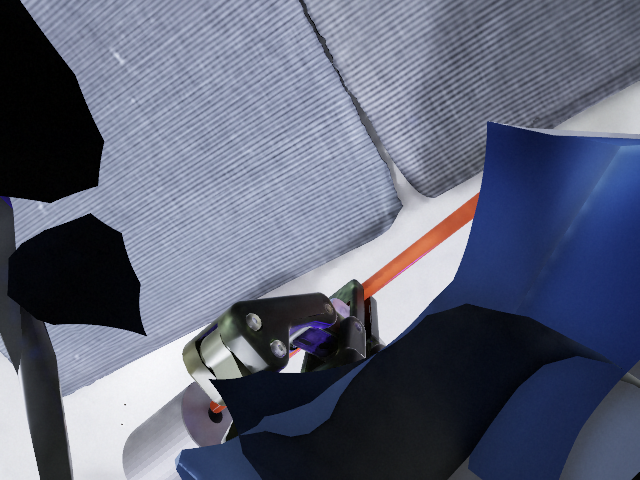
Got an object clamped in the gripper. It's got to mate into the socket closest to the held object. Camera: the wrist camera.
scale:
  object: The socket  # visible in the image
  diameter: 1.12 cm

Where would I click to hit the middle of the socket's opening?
(215,414)
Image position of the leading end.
(215,406)
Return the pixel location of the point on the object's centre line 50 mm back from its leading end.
(270,364)
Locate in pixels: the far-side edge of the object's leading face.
(219,403)
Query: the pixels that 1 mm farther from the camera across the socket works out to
1.2
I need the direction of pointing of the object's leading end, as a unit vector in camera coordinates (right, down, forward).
[-0.73, 0.62, 0.29]
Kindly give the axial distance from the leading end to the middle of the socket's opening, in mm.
1.5 mm
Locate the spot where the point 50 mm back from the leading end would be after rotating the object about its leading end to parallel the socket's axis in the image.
(270,364)
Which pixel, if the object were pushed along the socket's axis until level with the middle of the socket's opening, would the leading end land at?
(213,407)
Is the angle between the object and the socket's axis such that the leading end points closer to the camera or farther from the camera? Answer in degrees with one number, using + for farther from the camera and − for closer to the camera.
-0.2
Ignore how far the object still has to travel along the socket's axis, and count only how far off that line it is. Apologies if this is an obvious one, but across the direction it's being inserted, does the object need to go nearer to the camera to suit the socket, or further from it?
nearer
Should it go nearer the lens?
Yes
